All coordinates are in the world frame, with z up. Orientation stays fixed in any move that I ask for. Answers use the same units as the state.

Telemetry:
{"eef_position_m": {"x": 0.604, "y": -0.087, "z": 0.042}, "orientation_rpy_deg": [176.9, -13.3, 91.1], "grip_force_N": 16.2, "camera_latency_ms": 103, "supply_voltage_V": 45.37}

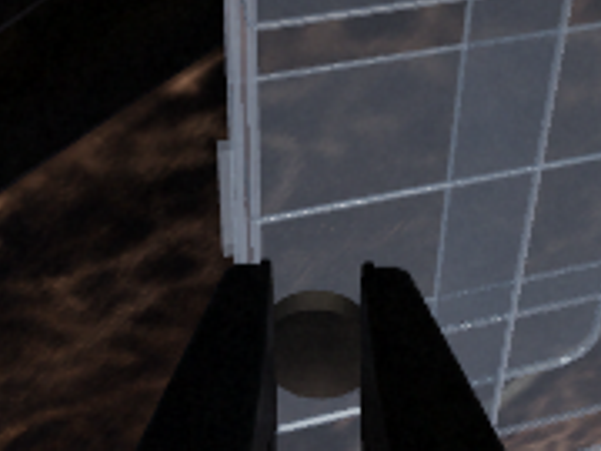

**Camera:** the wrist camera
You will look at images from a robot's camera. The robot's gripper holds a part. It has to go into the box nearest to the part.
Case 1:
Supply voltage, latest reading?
45.37 V

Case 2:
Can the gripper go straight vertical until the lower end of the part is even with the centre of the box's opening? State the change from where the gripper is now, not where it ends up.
{"x": 0.000, "y": 0.000, "z": -0.002}

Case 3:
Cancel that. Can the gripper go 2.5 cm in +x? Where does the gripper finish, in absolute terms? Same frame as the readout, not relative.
{"x": 0.629, "y": -0.087, "z": 0.042}
